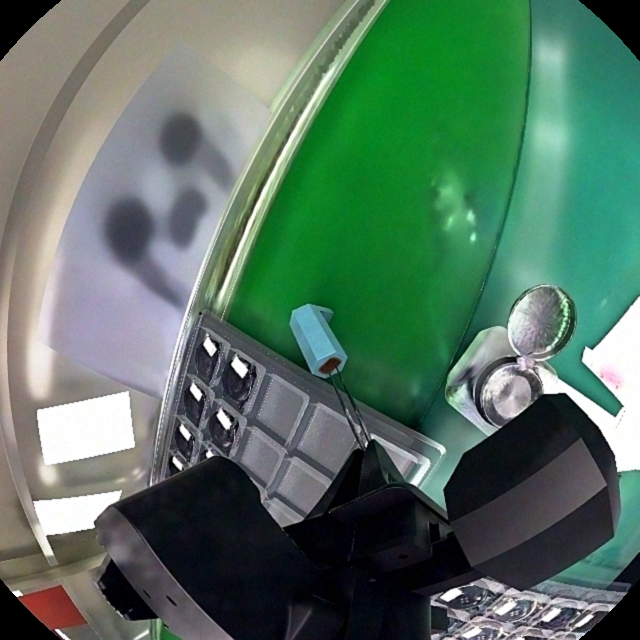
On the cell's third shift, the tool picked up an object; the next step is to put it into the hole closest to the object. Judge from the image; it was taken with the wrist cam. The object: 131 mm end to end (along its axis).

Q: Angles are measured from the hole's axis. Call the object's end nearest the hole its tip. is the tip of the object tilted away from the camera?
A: no
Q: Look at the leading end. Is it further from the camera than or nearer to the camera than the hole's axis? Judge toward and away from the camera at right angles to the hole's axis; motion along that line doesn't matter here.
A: Nearer
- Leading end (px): (329, 363)
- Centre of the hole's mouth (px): (330, 365)
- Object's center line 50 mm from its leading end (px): (358, 427)
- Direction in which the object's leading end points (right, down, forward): [-0.33, -0.69, 0.65]
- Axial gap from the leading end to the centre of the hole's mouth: 1.1 mm
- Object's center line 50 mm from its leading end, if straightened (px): (361, 422)
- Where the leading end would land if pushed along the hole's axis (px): (329, 362)
